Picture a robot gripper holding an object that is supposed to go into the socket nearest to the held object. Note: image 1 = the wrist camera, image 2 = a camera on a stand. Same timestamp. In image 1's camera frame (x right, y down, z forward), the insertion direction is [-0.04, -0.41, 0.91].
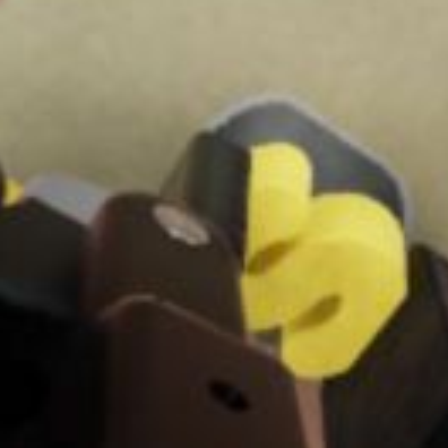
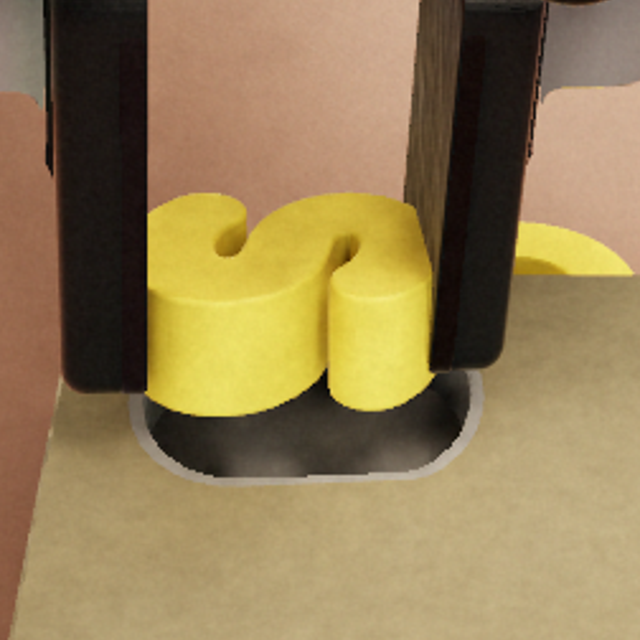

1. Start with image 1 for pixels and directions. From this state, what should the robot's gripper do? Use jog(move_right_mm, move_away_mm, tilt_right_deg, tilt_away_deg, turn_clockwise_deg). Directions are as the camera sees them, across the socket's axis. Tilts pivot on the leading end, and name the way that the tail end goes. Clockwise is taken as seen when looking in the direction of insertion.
jog(-0.1, -2.7, 5, -7, 0)
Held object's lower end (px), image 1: (297, 238)
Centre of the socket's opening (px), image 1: (293, 210)
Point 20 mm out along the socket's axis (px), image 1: (301, 279)
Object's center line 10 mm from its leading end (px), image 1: (294, 283)
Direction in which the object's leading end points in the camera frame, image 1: [0.04, -0.52, 0.85]
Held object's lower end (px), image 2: (288, 354)
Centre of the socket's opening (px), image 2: (310, 392)
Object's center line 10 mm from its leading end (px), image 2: (287, 250)
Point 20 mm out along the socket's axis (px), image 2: (311, 201)
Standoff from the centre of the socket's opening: 2.6 mm
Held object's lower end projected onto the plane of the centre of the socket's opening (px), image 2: (288, 378)
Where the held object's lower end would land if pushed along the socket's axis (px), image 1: (296, 230)

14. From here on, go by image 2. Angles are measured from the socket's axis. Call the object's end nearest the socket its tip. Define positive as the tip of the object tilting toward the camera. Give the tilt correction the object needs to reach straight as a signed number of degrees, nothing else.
-8
